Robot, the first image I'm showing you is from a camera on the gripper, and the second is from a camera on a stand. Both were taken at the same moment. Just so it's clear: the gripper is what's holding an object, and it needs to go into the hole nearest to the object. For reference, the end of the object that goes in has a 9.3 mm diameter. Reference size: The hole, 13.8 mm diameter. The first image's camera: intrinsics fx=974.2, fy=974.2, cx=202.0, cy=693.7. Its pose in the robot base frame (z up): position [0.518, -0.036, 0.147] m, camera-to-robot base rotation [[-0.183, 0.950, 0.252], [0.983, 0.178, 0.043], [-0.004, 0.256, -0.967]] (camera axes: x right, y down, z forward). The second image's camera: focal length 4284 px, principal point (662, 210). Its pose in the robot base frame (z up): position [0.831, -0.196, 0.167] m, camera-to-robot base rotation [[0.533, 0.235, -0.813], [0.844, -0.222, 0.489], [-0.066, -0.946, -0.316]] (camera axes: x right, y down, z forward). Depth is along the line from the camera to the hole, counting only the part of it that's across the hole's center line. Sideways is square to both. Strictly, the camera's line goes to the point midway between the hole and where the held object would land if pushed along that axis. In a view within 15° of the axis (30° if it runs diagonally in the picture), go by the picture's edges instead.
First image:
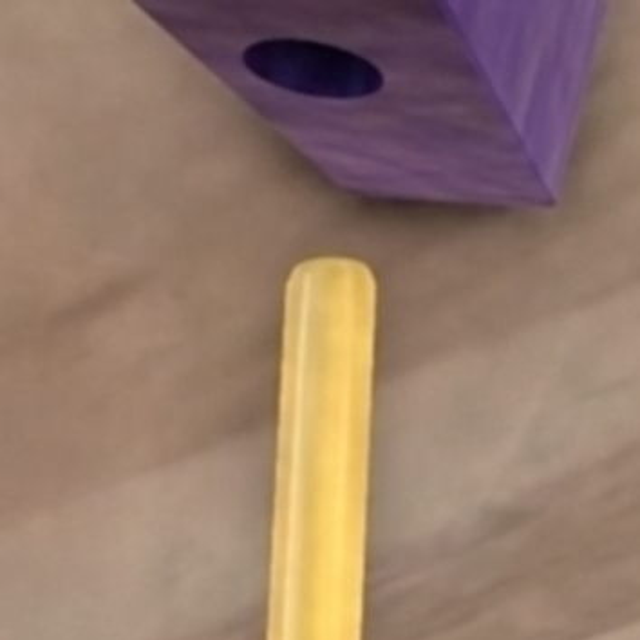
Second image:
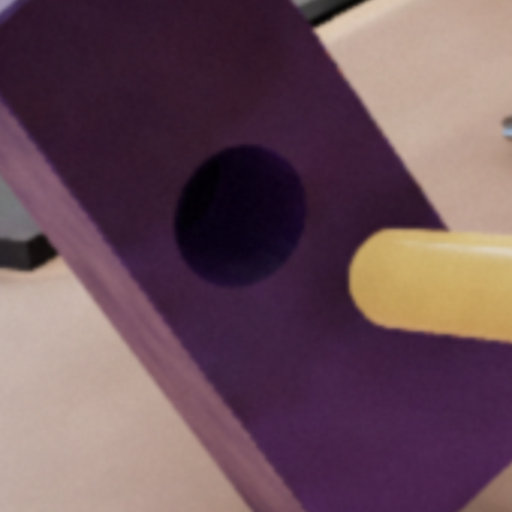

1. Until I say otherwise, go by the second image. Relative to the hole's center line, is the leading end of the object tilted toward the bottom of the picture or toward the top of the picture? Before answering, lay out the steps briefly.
Leading end at (383, 277)
10 mm back along its center line: (447, 282)
If it were straight, that would be at (436, 304)
The difference has a component of 24.5 px toward the top of the picture
At about 11.14 px/mm, that's 24.5 / 11.14 = 2.2 mm
Its back end leans asin(2.2 / 10) = 13° that way, so its leading end points toward the bottom of the picture
=> Down

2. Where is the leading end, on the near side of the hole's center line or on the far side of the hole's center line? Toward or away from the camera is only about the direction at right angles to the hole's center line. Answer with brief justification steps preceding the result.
The second image: leading end at (383, 277), hole at (241, 216)
The first image: leading end at (331, 271), hole at (312, 70)
Let g be the gap along the axis, d the offset away from the second image's camera, and s the offset downward in the second image
s ≈ -1.1 mm
In the second image it looks 14.1 mm out along the axis: 0.51 g + 0.86 d = 14.1
In the first image it looks 16.7 mm out along the axis: 0.95 g + 0.2 d + 0.24 s = 16.7
Solving: g = 16.5 mm, d = 6.6 mm
=> Far side
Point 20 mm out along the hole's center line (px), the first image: (270, 291)
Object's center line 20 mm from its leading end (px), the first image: (321, 467)
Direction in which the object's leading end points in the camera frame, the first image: [0.04, -1.00, -0.09]
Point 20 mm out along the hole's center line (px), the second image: (341, 268)
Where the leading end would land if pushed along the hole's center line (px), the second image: (299, 234)
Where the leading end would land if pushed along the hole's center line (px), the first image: (367, 94)
